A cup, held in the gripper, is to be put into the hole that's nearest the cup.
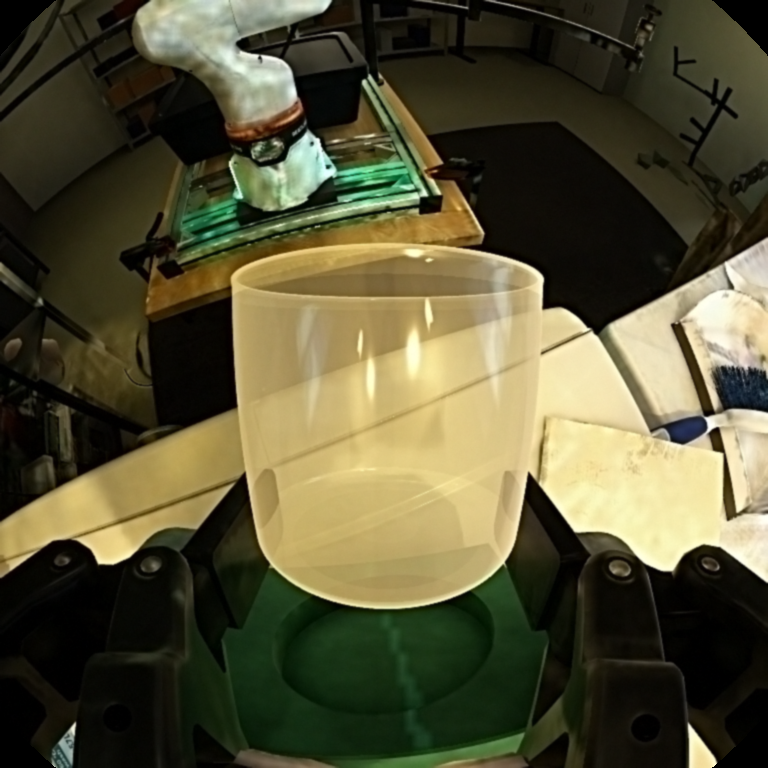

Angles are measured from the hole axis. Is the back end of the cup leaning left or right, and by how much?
Right, 6°
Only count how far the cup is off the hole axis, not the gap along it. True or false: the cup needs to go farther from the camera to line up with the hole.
True
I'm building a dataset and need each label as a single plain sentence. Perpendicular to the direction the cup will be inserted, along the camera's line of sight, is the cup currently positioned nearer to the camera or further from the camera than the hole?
It is positioned nearer to the camera.
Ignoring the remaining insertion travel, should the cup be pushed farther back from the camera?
Yes.
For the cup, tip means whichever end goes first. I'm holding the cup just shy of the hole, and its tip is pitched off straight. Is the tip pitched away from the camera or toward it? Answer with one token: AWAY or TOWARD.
AWAY
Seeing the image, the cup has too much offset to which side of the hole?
The right
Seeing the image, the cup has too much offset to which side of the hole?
The right
